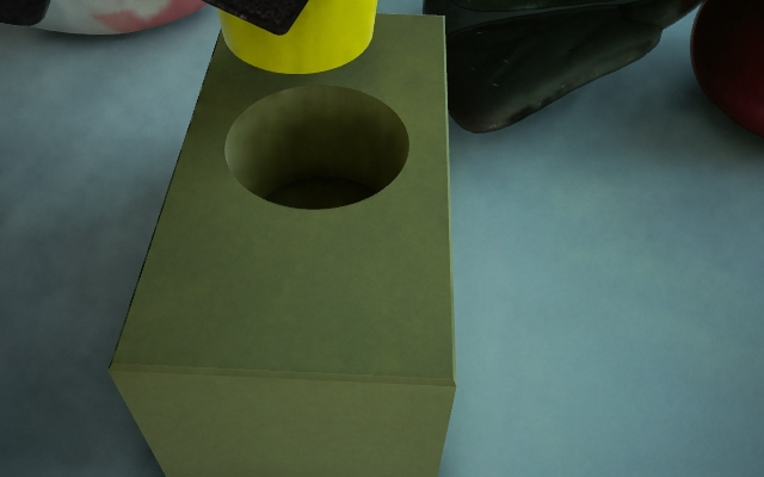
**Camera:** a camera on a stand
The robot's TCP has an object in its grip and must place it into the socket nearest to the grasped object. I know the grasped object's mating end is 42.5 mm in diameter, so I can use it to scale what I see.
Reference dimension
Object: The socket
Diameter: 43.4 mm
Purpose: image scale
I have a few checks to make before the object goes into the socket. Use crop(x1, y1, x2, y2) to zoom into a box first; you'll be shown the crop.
crop(110, 0, 470, 360)
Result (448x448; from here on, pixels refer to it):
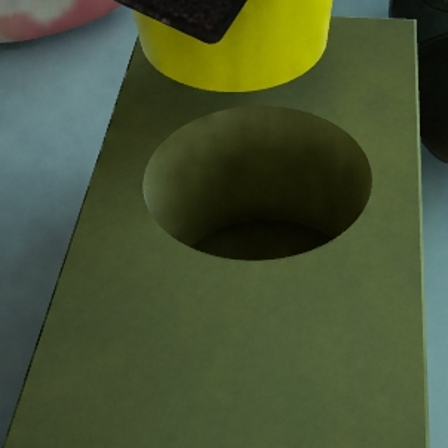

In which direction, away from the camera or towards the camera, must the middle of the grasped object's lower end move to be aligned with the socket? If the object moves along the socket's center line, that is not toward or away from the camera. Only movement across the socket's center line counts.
towards

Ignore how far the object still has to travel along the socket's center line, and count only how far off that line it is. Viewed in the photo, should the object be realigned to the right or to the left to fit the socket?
Right
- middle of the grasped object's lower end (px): (234, 36)
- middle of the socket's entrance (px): (258, 176)
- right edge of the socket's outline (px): (371, 170)
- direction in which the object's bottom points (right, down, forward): [-0.04, 0.64, 0.76]
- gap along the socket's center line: 13 mm
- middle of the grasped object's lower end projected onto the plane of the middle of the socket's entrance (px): (239, 91)
